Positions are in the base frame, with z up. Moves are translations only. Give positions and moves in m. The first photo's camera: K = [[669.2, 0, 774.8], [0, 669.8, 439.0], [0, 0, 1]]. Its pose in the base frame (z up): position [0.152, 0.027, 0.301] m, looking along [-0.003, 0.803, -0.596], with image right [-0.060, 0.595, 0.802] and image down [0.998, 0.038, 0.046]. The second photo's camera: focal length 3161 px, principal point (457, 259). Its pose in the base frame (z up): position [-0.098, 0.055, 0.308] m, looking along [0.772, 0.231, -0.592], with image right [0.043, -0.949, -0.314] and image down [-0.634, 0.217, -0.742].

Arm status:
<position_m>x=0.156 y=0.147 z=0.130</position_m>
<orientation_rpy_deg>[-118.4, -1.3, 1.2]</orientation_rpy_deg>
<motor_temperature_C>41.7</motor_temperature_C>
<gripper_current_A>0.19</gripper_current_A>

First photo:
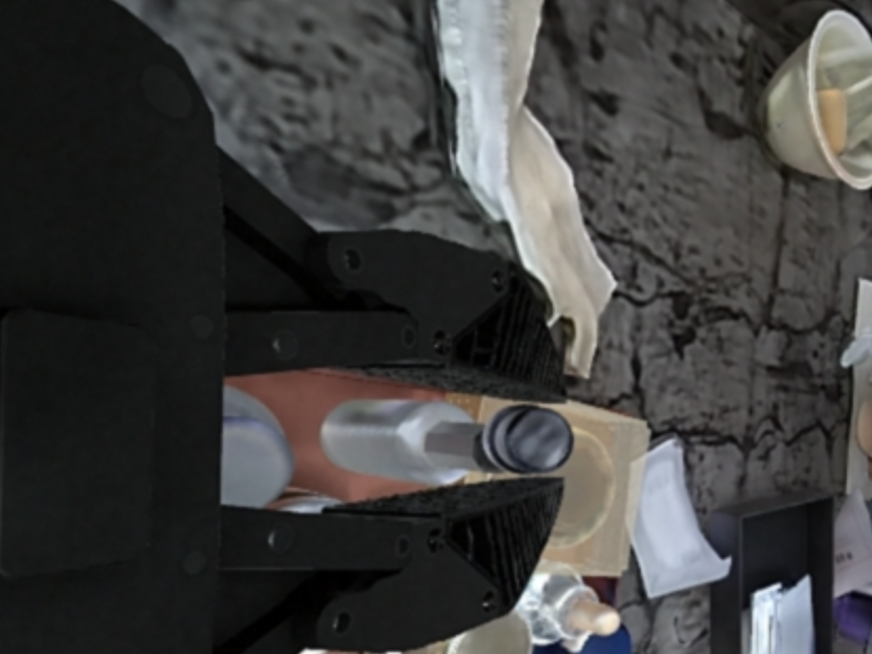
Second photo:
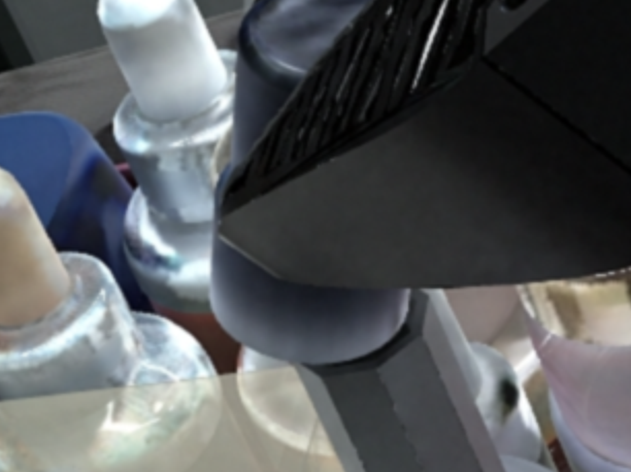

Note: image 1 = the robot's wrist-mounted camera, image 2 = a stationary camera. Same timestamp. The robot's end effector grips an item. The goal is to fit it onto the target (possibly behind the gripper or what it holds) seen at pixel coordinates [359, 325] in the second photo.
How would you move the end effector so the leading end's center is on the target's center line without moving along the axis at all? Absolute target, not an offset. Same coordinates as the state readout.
x=0.160 y=0.145 z=0.130
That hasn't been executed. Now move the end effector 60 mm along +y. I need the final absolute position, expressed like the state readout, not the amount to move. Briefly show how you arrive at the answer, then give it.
Now at x=0.156 y=0.147 z=0.130
Move by x=0.000 y=0.060 z=0.000
x: 0.156 + 0.000 = 0.156
y: 0.147 + 0.060 = 0.207
z: 0.130 + 0.000 = 0.130
So: x=0.156 y=0.207 z=0.130
